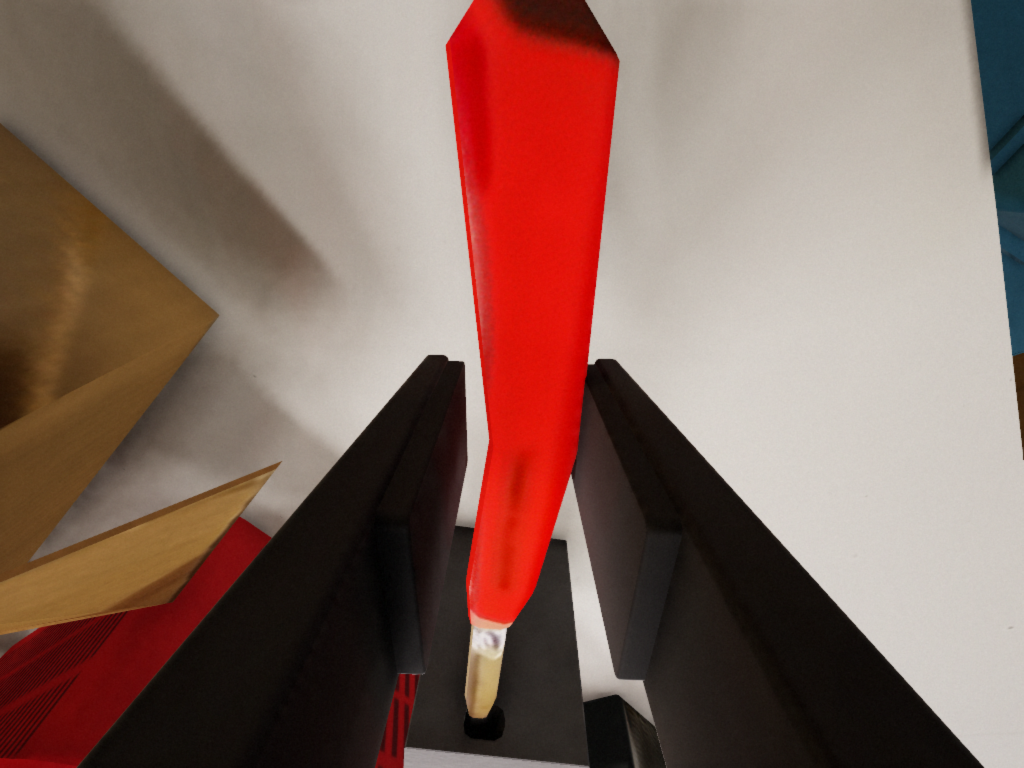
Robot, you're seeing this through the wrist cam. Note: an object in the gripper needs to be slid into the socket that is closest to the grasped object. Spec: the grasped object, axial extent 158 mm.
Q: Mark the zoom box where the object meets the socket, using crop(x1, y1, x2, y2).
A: crop(390, 638, 520, 768)
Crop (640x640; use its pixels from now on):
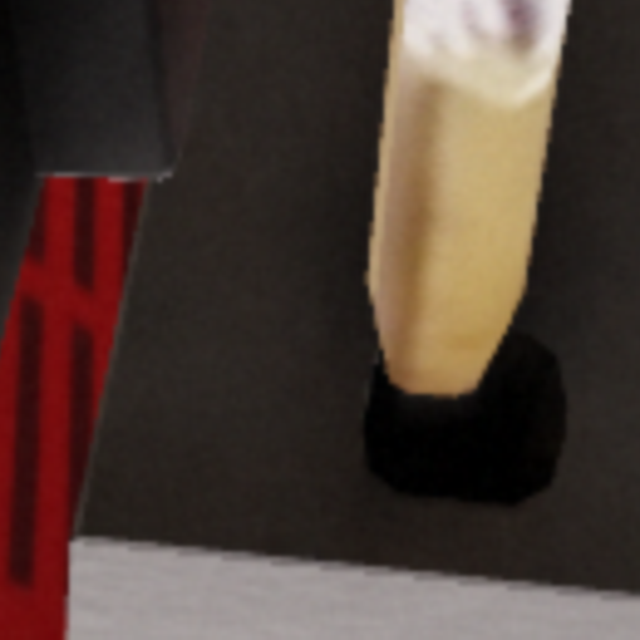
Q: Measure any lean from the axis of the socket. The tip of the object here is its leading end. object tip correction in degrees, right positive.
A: -5.4
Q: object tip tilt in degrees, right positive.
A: 5.4
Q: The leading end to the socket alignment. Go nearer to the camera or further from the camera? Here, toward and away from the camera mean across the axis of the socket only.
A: Nearer
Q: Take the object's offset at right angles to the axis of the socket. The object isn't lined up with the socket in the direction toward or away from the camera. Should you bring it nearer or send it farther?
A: Nearer
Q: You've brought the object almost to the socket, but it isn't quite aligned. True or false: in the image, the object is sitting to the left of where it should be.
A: True
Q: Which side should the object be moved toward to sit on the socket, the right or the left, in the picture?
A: right
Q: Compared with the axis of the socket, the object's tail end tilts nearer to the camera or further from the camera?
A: Further
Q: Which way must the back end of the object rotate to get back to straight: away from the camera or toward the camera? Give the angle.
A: Toward the camera, 5.8°
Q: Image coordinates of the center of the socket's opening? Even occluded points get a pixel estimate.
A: (464, 410)
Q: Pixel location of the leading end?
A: (436, 356)
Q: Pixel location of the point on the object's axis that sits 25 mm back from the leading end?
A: (462, 94)
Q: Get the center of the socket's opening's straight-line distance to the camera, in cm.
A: 14.9 cm
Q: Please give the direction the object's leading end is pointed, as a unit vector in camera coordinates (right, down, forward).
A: [-0.09, 0.91, 0.40]
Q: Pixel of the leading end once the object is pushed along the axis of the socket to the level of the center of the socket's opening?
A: (433, 364)
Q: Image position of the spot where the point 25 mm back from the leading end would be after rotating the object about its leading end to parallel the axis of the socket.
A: (488, 159)
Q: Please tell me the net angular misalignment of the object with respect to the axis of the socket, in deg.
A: 7.9 deg
